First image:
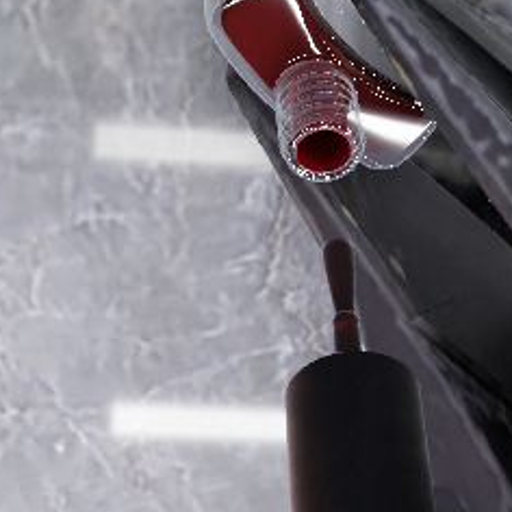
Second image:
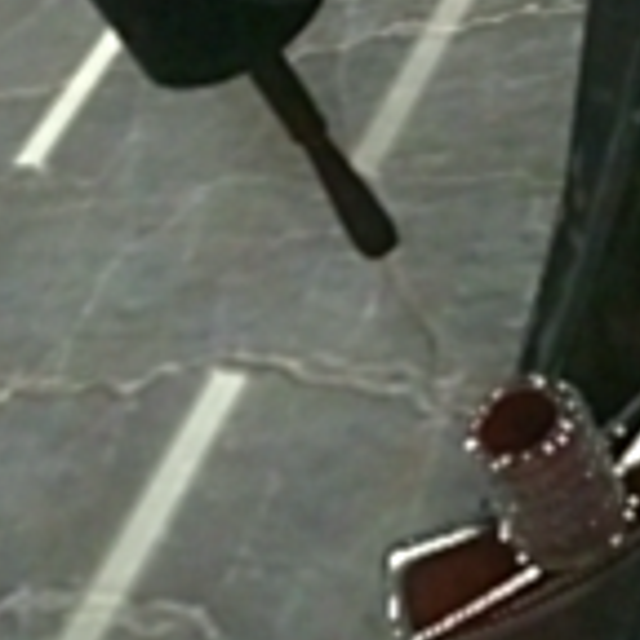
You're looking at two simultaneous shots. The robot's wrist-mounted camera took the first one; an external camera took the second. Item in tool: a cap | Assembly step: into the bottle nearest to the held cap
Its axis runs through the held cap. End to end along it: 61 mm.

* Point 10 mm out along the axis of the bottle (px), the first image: (328, 199)
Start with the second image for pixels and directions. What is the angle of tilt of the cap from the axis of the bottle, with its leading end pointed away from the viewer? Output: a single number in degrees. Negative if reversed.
0
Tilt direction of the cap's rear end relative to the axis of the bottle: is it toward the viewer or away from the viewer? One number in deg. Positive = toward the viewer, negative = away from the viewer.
0
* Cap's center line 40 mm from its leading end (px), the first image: (360, 505)
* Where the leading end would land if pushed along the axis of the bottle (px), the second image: (482, 419)
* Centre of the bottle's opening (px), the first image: (323, 152)
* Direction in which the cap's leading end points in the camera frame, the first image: [-0.08, -0.81, 0.58]
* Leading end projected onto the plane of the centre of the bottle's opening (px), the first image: (325, 132)
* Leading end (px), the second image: (381, 247)
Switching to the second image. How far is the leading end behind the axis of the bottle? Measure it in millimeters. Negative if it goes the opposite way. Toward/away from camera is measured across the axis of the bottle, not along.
2
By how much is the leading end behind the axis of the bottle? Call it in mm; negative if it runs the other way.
2
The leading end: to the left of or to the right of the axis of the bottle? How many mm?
Left, 3 mm
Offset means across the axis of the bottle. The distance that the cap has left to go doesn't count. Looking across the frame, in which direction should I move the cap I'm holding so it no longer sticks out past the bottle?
To the right.
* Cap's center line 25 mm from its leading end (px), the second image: (232, 17)
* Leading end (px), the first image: (337, 245)
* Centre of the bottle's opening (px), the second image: (518, 420)
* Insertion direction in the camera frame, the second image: [0.49, 0.52, 0.70]
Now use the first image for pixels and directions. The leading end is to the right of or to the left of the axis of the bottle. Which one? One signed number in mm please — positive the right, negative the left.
0
